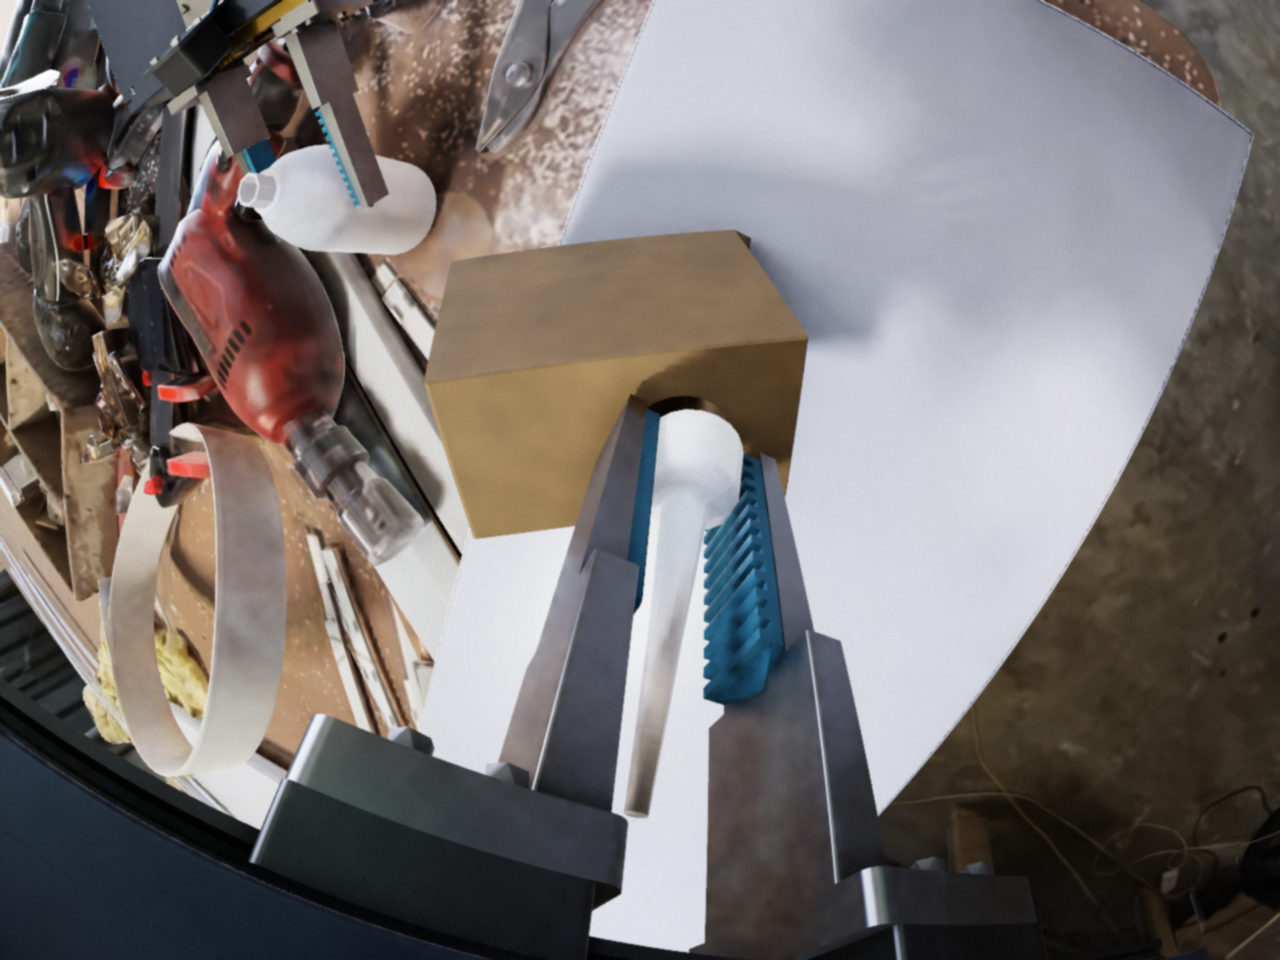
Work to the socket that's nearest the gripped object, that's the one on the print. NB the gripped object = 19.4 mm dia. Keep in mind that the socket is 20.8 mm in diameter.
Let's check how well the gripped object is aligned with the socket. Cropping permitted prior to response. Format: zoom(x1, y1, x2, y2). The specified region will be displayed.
zoom(410, 200, 960, 750)
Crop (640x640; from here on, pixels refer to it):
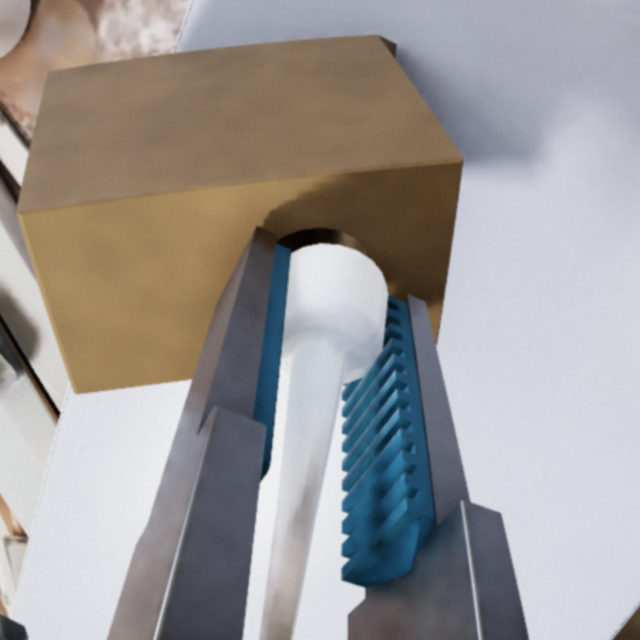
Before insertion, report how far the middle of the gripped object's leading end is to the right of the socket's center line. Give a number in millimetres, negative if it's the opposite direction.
2.4
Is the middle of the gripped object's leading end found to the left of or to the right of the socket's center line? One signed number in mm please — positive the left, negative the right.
-2.4
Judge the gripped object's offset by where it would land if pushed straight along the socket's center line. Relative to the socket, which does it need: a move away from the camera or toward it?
away
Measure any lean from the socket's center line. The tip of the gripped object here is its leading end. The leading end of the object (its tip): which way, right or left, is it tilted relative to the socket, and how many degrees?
Right, 17°
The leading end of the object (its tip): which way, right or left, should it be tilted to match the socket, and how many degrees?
Left, 17°
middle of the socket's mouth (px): (311, 276)
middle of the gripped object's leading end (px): (329, 288)
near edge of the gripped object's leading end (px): (317, 242)
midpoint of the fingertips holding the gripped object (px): (320, 305)
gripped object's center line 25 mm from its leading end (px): (312, 404)
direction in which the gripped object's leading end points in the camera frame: [0.15, -0.70, 0.70]
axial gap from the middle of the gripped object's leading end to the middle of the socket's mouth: 7.3 mm
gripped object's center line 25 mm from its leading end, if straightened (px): (364, 402)
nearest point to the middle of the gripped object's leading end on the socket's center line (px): (319, 303)
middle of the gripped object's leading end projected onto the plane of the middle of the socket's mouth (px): (321, 261)
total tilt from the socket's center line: 17°
